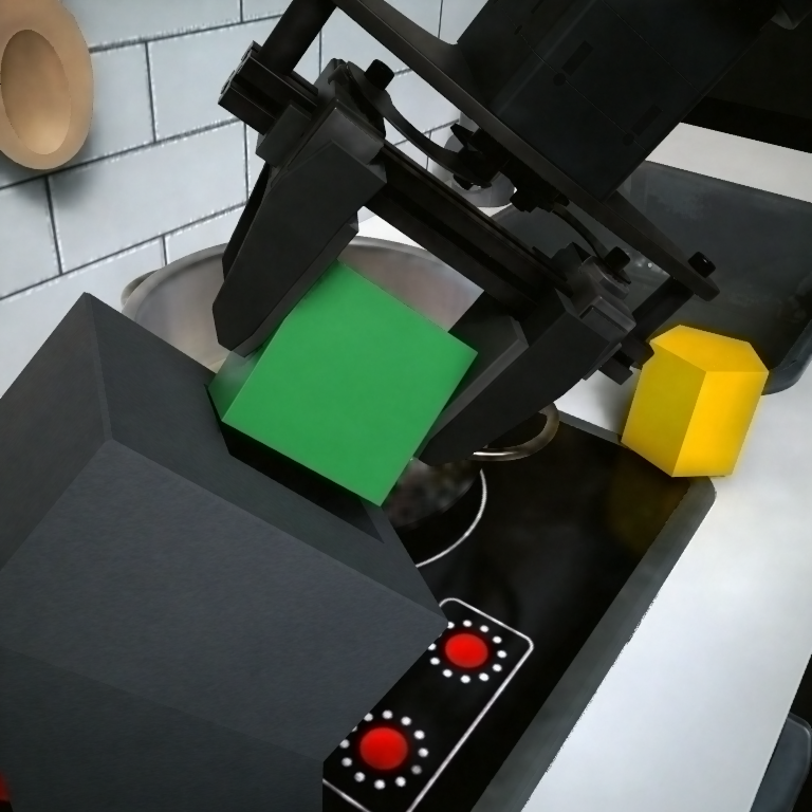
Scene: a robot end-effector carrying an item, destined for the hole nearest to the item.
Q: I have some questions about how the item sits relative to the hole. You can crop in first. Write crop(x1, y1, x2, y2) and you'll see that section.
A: crop(90, 170, 510, 590)
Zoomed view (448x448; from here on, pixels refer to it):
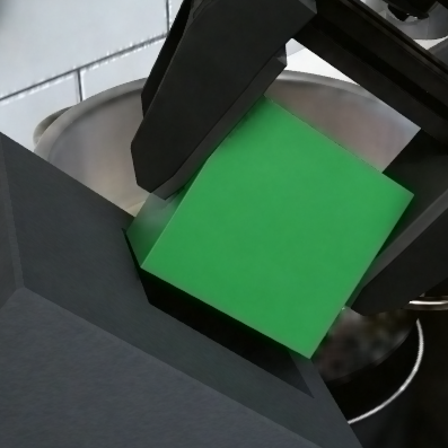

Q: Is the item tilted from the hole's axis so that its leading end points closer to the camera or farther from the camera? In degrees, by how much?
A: 5° closer

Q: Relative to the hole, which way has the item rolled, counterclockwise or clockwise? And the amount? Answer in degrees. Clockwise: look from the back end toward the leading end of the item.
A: 10° clockwise

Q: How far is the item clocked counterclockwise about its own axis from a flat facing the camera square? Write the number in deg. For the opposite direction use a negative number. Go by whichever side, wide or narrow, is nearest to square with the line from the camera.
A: 18

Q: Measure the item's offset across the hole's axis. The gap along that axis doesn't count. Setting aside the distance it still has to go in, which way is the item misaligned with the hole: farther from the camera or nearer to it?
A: Nearer

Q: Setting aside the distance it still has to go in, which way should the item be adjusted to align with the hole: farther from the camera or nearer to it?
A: Farther

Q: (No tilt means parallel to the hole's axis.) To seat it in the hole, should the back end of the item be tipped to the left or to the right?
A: right

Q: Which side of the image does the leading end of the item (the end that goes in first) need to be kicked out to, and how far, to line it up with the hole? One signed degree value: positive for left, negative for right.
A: 8°
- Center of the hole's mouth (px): [217, 312]
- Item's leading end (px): [215, 294]
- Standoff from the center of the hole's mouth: 4 mm
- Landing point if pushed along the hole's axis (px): [203, 308]
